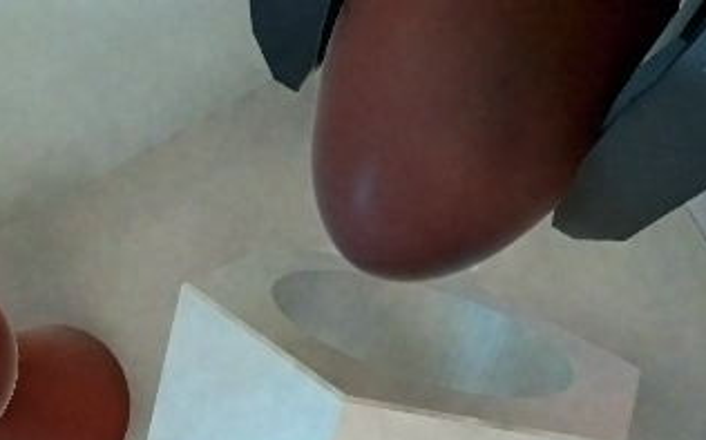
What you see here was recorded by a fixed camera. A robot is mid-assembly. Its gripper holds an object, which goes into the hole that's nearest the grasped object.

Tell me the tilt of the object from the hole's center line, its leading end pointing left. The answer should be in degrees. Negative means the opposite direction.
11

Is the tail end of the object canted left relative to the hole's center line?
No

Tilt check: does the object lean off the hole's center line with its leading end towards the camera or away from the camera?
Towards

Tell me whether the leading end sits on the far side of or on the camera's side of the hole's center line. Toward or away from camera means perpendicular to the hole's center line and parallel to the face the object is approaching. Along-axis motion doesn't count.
Camera's side

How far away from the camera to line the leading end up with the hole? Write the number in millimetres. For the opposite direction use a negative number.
6.5

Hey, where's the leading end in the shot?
(364, 273)

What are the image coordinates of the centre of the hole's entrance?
(420, 326)

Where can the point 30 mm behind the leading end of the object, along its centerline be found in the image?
(479, 66)

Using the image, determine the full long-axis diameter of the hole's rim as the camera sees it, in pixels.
315 px

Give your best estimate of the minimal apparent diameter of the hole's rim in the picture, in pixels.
92 px

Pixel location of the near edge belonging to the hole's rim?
(408, 377)

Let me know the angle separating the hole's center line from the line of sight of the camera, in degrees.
73 degrees

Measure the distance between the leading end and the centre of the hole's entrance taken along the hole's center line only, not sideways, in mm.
6.9 mm

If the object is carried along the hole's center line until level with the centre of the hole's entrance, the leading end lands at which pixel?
(350, 319)
